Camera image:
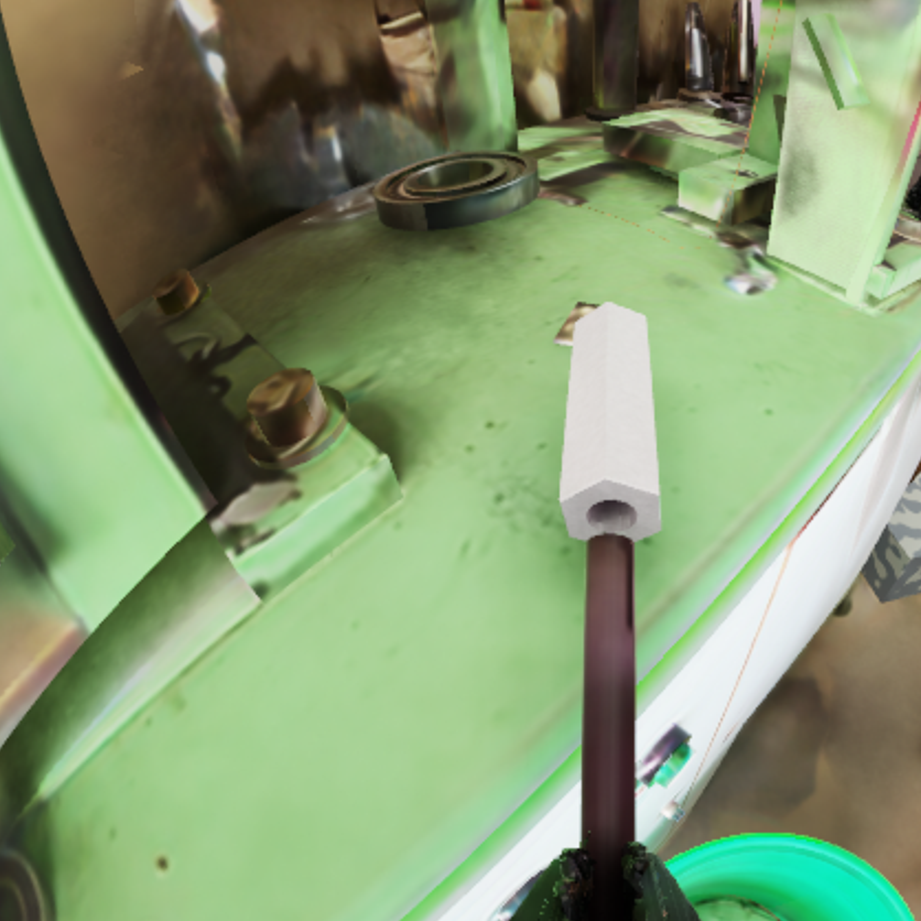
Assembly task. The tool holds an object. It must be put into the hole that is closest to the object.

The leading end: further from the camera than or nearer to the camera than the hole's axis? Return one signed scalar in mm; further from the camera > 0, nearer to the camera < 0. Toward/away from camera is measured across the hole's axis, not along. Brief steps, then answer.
Leading end at (609, 544), hole at (611, 516)
Gap along the axis ≈ 7.5 mm
Pushed straight in, it lands at (610, 508)
Its miss has a component of 8.7 px nearer to the camera
Scale that way ≈ 3.9 px/mm
Offset = 8.7 / 3.9 = 2.2 mm
=> -2.2

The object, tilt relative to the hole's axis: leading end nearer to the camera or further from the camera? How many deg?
Nearer, 12 degrees

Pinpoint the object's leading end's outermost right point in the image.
(634, 544)

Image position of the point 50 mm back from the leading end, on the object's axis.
(607, 879)

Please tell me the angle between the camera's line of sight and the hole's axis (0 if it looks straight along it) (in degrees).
50 degrees

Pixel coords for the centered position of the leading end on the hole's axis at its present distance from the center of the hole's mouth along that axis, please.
(611, 552)

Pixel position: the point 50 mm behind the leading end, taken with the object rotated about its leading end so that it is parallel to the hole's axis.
(605, 880)

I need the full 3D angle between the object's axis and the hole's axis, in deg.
12 degrees
